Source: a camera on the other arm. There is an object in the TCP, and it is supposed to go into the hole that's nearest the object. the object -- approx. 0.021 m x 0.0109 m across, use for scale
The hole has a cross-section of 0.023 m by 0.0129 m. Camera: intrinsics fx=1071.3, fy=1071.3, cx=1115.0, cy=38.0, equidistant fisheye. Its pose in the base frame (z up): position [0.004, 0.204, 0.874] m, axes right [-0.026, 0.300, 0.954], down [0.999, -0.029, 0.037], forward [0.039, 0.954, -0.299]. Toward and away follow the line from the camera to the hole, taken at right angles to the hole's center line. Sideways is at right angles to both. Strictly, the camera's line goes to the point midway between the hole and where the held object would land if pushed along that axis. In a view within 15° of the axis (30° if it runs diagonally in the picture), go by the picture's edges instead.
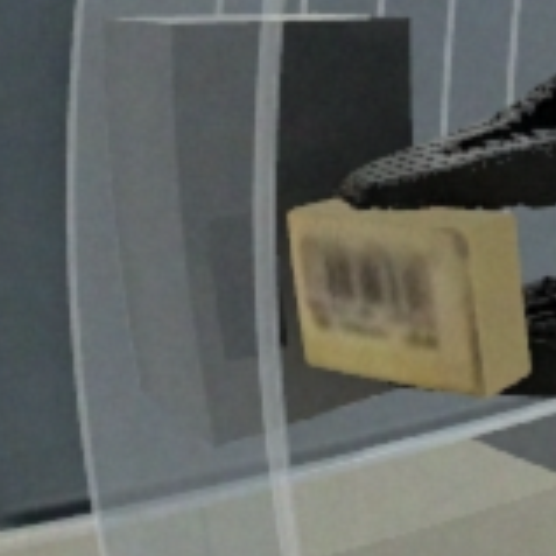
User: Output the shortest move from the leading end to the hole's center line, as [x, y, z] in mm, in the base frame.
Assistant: [8.3, 4.4, 0.0]
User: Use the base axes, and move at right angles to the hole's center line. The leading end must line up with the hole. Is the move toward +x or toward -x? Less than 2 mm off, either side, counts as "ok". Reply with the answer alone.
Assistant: +x
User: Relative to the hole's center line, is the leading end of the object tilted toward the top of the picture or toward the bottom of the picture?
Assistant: down
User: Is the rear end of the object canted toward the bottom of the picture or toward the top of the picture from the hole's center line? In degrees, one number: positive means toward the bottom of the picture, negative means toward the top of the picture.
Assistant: -9
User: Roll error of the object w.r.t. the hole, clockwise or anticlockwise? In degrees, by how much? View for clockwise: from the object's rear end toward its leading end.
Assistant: 0°
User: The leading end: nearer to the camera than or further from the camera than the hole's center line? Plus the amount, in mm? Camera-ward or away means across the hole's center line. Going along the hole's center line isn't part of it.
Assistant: nearer, 8.0 mm
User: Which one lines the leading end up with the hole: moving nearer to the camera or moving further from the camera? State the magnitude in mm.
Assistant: further, 8.0 mm
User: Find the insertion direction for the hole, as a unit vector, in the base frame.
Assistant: [0.00, 0.00, -1.00]
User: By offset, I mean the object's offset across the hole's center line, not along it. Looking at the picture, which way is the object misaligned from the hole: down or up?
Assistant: Up
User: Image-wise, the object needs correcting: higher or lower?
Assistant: Lower
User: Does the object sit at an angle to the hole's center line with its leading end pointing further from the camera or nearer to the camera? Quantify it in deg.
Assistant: nearer, 13°
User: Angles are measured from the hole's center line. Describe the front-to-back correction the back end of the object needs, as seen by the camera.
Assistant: Leaning toward the camera
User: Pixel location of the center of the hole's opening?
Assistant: (248, 286)
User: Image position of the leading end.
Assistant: (319, 280)
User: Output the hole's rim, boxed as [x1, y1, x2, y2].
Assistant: [207, 209, 288, 363]
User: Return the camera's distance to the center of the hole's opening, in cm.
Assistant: 19.0 cm
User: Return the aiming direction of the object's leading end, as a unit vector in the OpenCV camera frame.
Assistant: [-1.00, 0.00, 0.04]
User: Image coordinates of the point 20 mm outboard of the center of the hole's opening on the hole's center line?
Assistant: (305, 312)
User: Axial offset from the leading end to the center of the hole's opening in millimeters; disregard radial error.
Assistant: 33.7 mm
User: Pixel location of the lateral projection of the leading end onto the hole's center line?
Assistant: (351, 332)
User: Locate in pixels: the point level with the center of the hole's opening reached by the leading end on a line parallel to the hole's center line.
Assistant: (219, 238)
